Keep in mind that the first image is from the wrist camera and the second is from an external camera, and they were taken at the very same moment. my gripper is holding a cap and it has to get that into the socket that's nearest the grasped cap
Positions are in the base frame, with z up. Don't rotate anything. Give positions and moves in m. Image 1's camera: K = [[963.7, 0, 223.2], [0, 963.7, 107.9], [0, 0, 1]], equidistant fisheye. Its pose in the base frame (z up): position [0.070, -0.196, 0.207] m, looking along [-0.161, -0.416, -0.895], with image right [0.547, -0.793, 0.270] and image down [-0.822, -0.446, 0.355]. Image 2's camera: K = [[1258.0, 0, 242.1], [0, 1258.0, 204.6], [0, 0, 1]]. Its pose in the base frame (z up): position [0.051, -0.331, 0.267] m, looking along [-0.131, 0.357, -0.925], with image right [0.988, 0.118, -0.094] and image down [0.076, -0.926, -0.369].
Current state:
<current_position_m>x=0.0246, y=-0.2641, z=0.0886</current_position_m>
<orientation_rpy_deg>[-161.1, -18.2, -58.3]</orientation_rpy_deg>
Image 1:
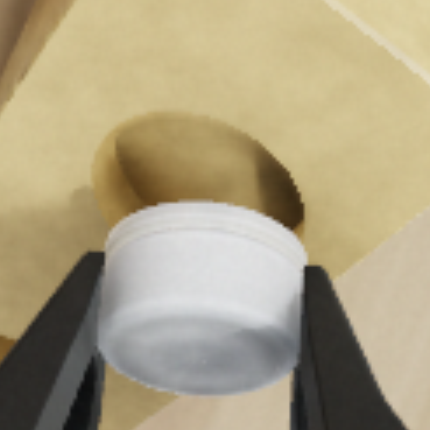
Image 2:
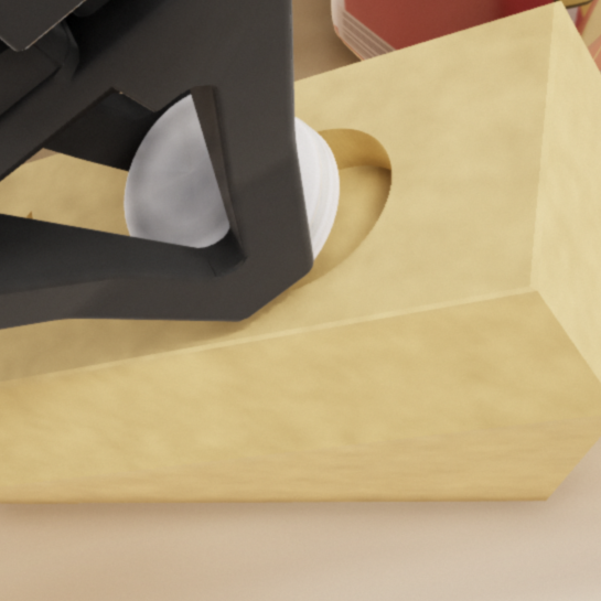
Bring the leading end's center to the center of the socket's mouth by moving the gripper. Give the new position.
x=0.0297, y=-0.2609, z=0.0818
